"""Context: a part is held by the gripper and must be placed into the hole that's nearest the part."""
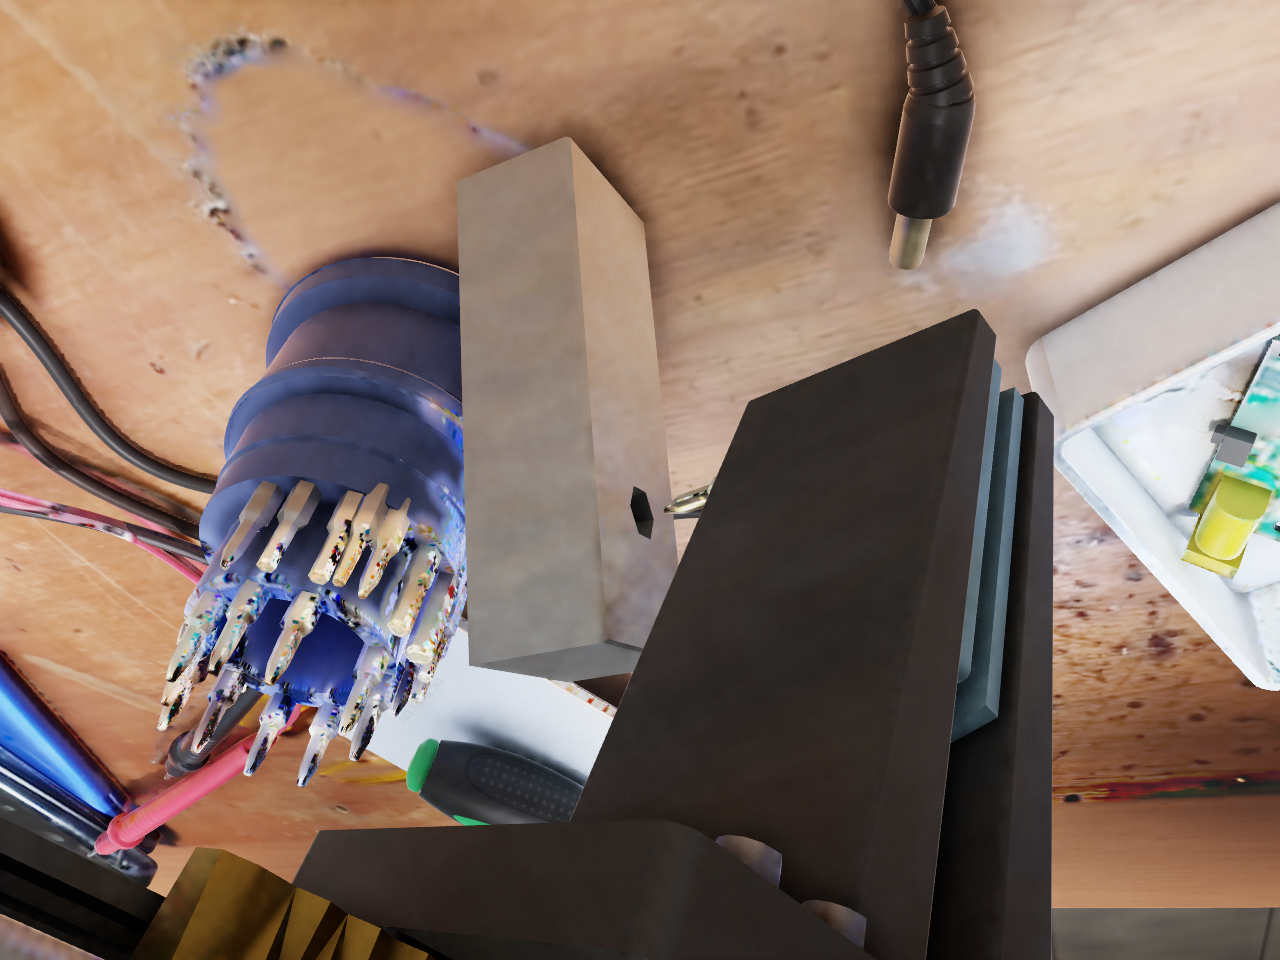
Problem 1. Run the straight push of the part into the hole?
No. Swing the part's tail end 5.4 deg toward the bottom of the picture and 19.6 deg away from the viewer, pivoting on its leading end. Then slide it straight in.
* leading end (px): (665, 510)
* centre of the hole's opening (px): (642, 512)
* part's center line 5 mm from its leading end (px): (691, 501)
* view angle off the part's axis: 49.1 deg
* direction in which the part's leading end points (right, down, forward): [-0.69, 0.28, 0.66]
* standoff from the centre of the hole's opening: 3.0 mm
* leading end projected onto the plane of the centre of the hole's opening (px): (645, 515)
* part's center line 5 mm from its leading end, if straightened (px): (698, 503)
